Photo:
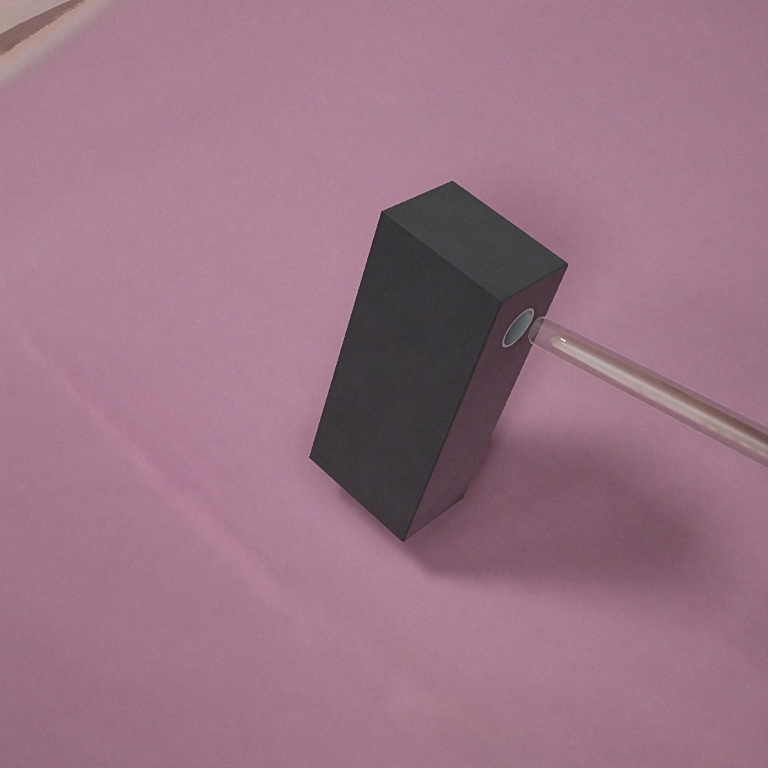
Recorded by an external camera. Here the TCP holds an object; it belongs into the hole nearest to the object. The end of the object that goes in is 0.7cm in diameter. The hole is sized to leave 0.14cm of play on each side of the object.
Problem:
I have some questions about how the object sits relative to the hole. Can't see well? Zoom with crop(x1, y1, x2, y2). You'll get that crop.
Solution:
crop(440, 220, 630, 410)
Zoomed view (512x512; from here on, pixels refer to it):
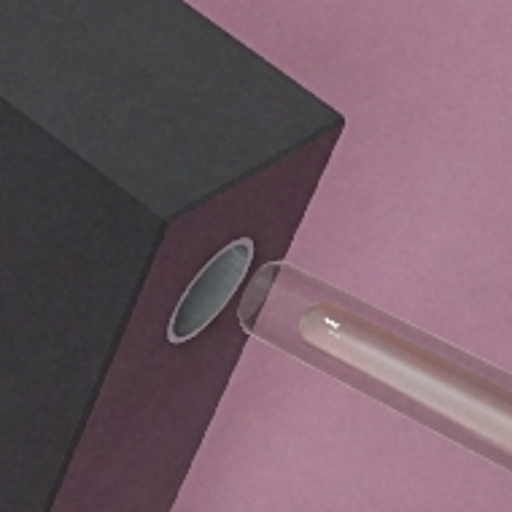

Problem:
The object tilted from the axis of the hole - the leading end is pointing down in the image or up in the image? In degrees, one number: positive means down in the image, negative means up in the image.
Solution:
9.4

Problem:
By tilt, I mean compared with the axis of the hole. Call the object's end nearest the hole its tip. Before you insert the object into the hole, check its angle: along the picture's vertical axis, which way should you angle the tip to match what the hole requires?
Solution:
Up

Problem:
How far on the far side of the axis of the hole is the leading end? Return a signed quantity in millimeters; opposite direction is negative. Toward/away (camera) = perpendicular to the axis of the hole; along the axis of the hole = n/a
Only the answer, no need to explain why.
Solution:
-6.4

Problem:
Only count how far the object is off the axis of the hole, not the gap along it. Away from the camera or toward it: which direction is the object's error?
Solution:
Toward the camera.

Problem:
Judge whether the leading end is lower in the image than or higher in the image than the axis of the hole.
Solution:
higher
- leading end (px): x=255, y=291
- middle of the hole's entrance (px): x=210, y=290
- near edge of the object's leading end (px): x=244, y=283
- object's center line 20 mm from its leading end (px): x=464, y=398
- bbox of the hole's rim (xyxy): [173, 244, 248, 336]
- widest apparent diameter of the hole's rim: 114 px
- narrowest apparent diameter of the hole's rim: 35 px
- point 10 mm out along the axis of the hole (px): x=299, y=358

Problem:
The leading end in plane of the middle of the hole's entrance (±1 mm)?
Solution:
no
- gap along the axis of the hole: 5.3 mm
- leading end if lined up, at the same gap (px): x=257, y=326
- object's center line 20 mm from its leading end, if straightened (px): x=443, y=433
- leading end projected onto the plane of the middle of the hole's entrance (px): x=208, y=255
